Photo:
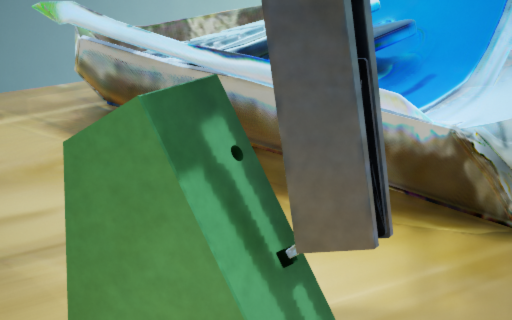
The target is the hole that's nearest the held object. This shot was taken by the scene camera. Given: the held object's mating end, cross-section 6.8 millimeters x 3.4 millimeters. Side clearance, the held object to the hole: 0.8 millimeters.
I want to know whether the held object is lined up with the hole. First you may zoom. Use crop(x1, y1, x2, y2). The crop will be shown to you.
crop(220, 200, 320, 300)
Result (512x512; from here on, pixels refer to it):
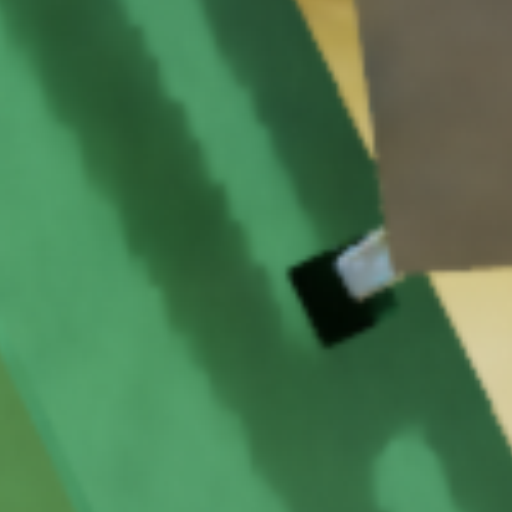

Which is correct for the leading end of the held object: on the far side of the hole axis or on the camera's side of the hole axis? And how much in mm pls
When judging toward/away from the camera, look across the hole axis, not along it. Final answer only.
1.6 mm to the camera's side

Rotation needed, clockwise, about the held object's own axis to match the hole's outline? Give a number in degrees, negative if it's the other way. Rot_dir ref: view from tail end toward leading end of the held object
3

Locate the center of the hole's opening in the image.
(344, 291)

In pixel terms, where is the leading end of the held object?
(353, 274)

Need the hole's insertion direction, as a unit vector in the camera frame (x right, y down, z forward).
[-0.71, 0.39, 0.59]

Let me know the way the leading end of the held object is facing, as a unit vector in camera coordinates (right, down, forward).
[-0.75, 0.48, 0.46]

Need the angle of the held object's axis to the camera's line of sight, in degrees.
62

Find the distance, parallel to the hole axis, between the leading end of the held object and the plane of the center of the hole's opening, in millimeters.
2.3 mm

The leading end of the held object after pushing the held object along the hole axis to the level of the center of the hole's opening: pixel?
(324, 288)

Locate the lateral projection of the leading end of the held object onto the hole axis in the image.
(373, 277)
